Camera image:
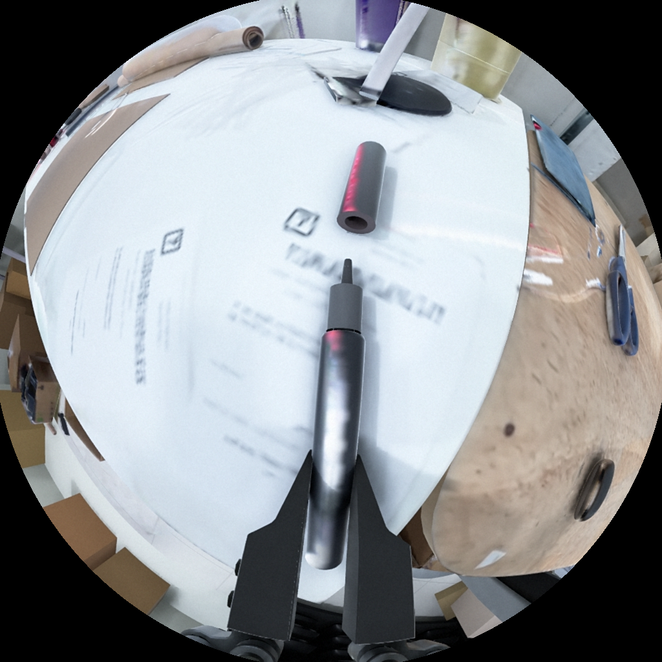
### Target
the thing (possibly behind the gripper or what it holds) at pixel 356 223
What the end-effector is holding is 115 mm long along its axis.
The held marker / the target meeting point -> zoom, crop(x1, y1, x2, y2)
crop(270, 190, 430, 350)
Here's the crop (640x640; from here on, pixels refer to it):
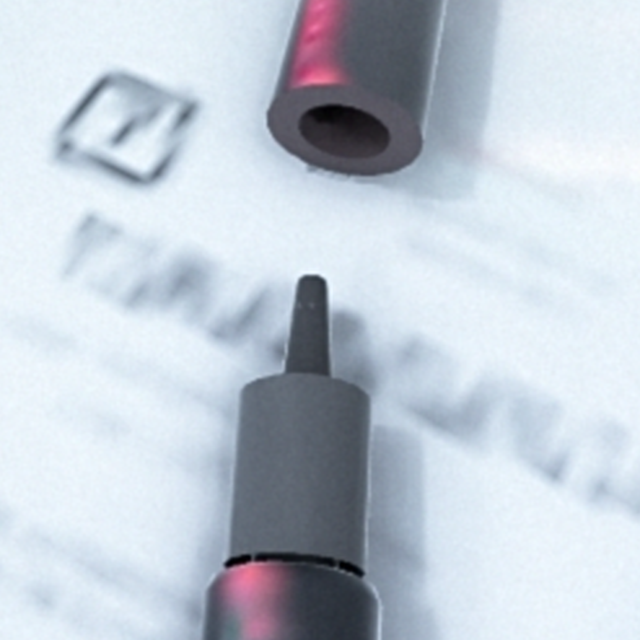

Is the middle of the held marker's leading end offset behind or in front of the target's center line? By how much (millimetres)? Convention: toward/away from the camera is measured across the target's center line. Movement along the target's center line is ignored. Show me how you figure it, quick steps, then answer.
Leading end at (312, 279), target at (344, 132)
Gap along the axis ≈ 15.6 mm
Pushed straight in, it lands at (342, 144)
Its miss has a component of 11.9 px away from the viewer
Scale that way ≈ 5.63 px/mm
Offset = 11.9 / 5.63 = 2.1 mm
=> behind, 2.1 mm

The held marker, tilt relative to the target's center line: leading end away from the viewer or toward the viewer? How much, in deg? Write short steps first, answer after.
If it were straight, the held marker would be seen about 64° from end-on
It's seen about 59° from end-on
Its back end leans 64 - 59 = 5° toward the viewer, so its leading end points away from the viewer
=> away, 5°
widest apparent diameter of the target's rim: 94 px
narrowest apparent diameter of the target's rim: 52 px
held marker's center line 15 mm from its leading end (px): (303, 429)
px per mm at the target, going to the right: 10.4
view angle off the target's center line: 55°
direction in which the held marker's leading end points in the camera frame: [0.08, -0.97, 0.23]
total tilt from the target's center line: 10°
